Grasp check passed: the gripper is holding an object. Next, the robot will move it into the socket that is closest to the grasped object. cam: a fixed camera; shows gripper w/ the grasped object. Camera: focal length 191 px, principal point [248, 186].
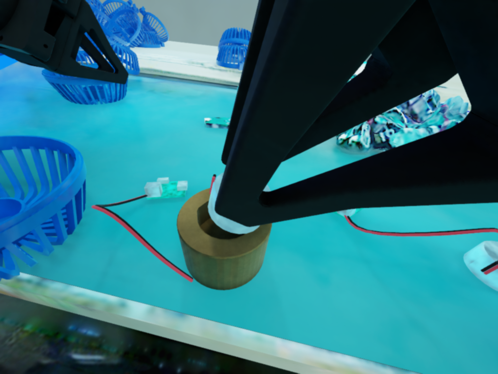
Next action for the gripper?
Tilt the object's upper end 12 degrees left and 5 degrees away from the camera, pivoting on its lower end. Shift the object 0.0044 m left. Then guide it straight in.
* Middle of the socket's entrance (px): [225, 214]
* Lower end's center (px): [236, 208]
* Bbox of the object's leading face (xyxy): [207, 188, 263, 234]
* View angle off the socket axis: 42 degrees
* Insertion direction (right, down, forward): [-0.08, 0.77, 0.63]
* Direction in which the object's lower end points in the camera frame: [-0.29, 0.69, 0.66]
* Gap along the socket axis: 0.0034 m
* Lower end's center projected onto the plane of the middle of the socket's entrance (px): [236, 214]
